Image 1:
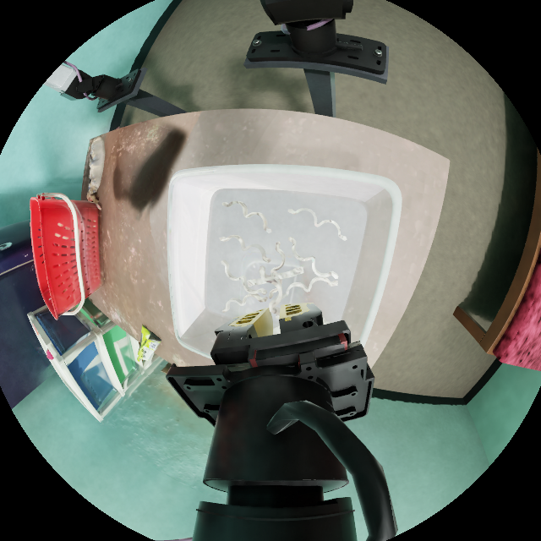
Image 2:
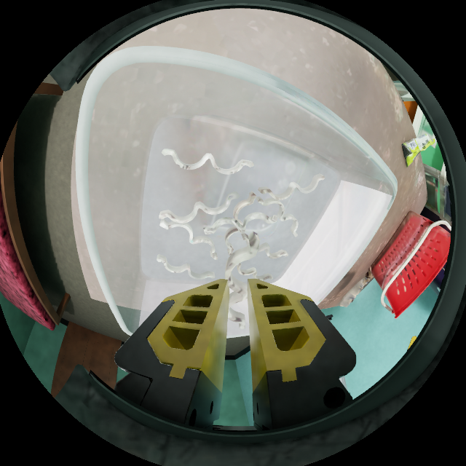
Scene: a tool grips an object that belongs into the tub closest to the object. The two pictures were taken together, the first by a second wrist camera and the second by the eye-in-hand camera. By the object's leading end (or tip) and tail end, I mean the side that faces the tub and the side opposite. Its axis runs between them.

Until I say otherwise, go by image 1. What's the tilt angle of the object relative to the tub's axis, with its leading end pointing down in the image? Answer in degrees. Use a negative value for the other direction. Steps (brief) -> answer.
Leading end at (275, 304)
10 mm back along its center line: (275, 310)
If it were straight, that would be at (272, 308)
The difference has a component of 1.2 px down in the image
At about 1.02 px/mm, that's 1.2 / 1.02 = 1.2 mm
Its tail end leans asin(1.2 / 10) = 7° that way, so its leading end points up in the image
=> -7
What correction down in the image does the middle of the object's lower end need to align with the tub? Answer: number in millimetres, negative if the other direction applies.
-7.3
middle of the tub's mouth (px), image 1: (254, 290)
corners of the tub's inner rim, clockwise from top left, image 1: (169, 177), (394, 188), (340, 391), (178, 343)
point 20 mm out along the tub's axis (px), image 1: (246, 298)
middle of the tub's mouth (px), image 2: (263, 280)
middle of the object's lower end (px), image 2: (237, 287)
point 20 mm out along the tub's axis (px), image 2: (273, 302)
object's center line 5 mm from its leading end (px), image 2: (237, 292)
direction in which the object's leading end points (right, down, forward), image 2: [0.01, -0.45, 0.89]
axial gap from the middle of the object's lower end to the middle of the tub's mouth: 9.3 mm
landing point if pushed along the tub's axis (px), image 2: (234, 275)
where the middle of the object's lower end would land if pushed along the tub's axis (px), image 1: (278, 300)
